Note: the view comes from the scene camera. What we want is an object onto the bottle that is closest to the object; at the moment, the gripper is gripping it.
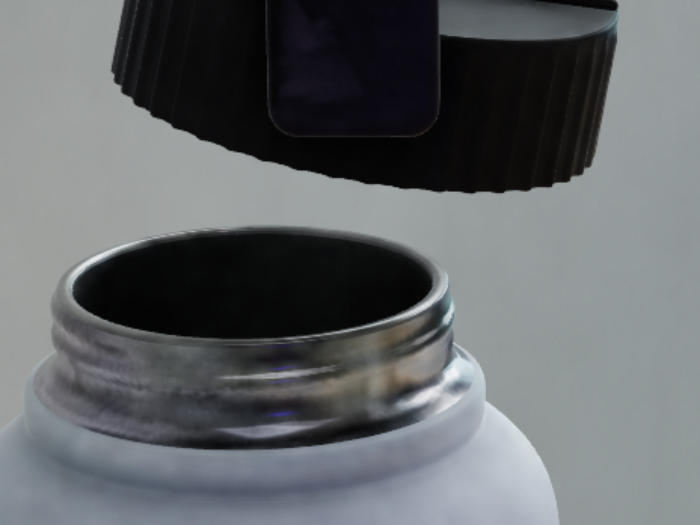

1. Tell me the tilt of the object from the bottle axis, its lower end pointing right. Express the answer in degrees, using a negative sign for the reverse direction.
-11

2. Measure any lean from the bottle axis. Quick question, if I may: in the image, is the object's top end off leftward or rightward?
It is off 11° rightward.

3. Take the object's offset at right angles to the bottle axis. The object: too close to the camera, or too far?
Too close

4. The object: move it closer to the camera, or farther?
Farther

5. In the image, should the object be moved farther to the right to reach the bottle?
No

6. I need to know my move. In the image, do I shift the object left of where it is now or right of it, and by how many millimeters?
Left of it, 14.7 mm

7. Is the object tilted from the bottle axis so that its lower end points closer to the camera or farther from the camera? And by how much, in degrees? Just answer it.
Farther, 1°

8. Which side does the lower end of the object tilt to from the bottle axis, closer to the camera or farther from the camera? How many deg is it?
Farther, 1°
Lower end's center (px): (351, 112)
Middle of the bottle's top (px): (251, 279)
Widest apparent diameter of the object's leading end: 489 px
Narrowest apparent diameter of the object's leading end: 131 px
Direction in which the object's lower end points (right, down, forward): [-0.17, 0.93, 0.32]
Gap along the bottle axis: 28.8 mm
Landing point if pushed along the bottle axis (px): (353, 307)
